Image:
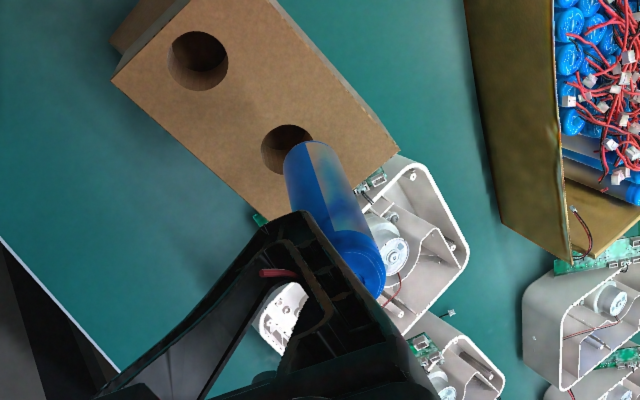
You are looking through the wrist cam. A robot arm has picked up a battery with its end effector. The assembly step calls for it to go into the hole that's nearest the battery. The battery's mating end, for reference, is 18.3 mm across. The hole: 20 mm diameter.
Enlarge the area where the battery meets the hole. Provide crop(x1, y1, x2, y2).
crop(190, 60, 460, 330)
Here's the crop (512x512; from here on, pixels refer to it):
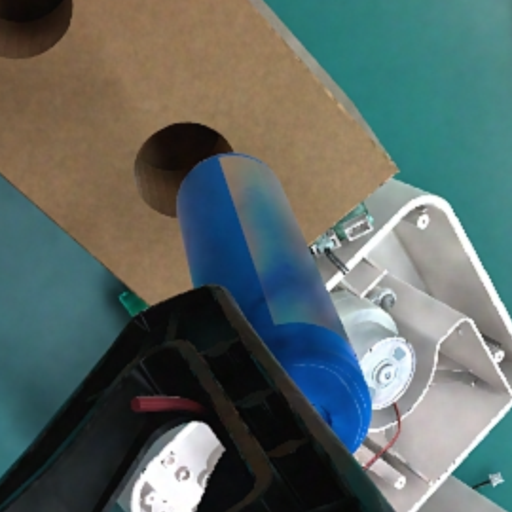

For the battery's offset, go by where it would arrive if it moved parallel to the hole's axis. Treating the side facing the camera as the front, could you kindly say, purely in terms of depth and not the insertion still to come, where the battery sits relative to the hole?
In front of it

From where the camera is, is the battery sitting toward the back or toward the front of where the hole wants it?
front

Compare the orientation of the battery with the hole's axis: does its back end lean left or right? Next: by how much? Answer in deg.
0 deg

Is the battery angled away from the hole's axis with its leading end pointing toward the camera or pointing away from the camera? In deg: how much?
0 deg

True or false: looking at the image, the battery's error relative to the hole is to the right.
True

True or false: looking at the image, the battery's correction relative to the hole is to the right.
False
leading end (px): (228, 200)
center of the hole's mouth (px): (185, 171)
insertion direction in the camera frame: [-0.15, -0.47, 0.87]
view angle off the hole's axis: 24 deg
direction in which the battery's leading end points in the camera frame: [-0.15, -0.46, 0.88]
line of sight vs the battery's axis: 25 deg
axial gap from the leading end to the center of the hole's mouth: 25 mm
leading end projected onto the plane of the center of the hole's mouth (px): (210, 145)
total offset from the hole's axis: 7 mm
